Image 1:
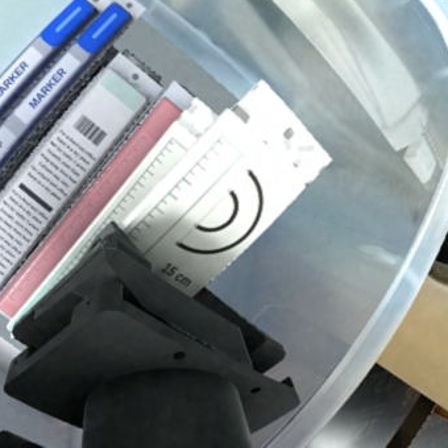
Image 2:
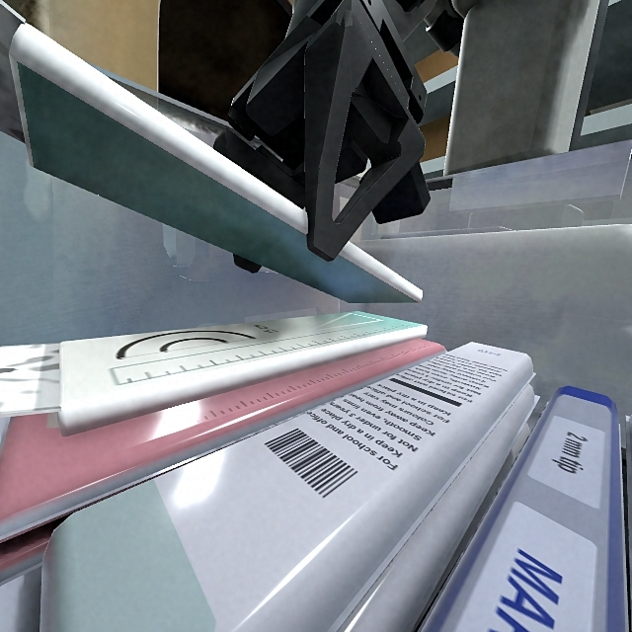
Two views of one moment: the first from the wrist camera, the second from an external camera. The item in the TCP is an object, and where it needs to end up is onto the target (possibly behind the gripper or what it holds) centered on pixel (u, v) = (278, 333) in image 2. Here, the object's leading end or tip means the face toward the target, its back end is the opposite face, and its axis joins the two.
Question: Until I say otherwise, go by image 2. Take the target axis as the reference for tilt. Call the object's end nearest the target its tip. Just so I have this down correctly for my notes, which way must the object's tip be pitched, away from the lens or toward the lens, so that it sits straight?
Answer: Away
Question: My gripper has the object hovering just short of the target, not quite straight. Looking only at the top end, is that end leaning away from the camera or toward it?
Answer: Away from the camera.
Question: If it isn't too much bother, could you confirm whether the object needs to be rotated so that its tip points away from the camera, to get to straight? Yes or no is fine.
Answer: Yes
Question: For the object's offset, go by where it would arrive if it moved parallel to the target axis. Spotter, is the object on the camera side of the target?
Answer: No
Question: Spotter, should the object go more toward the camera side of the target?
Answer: Yes
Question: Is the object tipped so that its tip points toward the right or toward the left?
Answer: Its tip points toward the left.
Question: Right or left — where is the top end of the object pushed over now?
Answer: It is pushed over to the right.
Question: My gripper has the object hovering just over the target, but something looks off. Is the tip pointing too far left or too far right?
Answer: Too far left.
